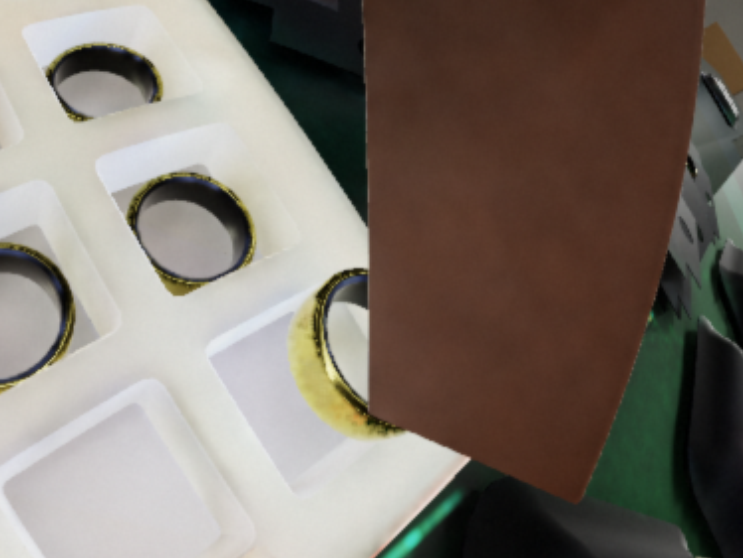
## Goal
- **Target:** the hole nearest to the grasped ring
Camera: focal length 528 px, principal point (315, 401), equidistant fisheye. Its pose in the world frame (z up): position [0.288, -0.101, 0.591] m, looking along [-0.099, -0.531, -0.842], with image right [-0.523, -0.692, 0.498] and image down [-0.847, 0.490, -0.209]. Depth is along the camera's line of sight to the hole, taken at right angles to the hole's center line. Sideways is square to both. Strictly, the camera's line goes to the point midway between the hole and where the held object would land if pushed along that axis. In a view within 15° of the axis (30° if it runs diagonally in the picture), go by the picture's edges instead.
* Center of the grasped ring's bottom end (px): (357, 363)
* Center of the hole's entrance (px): (315, 383)
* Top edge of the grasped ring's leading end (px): (318, 292)
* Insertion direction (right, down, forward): [-0.50, 0.21, 0.84]
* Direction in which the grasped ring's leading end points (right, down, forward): [-0.53, 0.31, 0.79]
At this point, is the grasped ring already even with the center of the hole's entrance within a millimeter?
No
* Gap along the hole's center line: 11.7 mm
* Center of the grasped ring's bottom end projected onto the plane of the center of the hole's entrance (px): (316, 383)
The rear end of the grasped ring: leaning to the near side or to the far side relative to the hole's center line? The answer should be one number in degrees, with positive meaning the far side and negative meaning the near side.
5.1
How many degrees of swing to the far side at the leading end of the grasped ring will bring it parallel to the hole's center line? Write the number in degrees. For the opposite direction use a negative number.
5.1
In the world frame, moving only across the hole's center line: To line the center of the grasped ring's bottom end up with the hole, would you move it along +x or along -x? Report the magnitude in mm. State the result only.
0.0 mm
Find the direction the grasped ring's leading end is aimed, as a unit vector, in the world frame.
[-0.06, 0.10, -0.99]
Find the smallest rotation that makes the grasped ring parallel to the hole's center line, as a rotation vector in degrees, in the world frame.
[-6, -4, 0]
